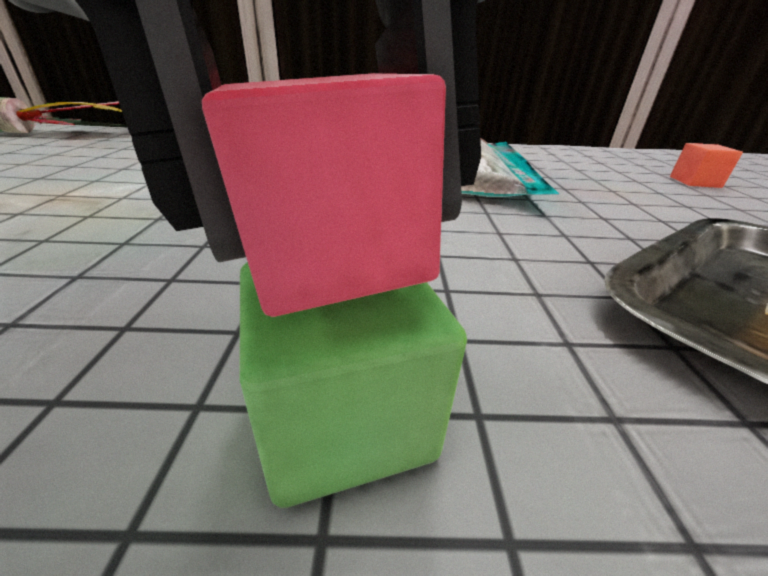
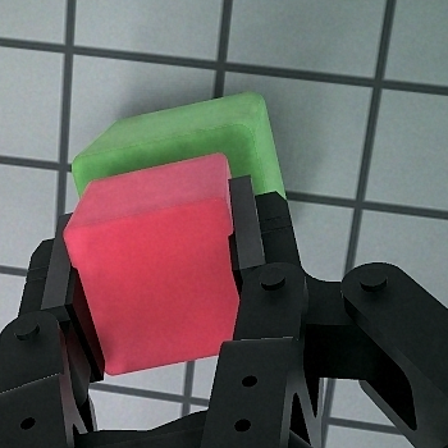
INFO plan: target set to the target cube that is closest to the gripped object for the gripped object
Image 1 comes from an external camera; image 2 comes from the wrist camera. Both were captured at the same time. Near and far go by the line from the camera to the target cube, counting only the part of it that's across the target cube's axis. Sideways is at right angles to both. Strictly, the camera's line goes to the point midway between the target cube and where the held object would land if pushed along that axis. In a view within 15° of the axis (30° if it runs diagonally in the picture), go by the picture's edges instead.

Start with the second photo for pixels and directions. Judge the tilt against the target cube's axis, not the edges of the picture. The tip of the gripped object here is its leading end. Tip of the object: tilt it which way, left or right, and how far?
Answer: 5.6° to the right

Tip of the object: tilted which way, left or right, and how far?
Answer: 5.6° to the left

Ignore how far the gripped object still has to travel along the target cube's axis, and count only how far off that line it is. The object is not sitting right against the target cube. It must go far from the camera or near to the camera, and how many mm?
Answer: Far from the camera, by 2.5 mm.

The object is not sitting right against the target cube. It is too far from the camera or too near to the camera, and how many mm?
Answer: Too near to the camera, by 2.5 mm.
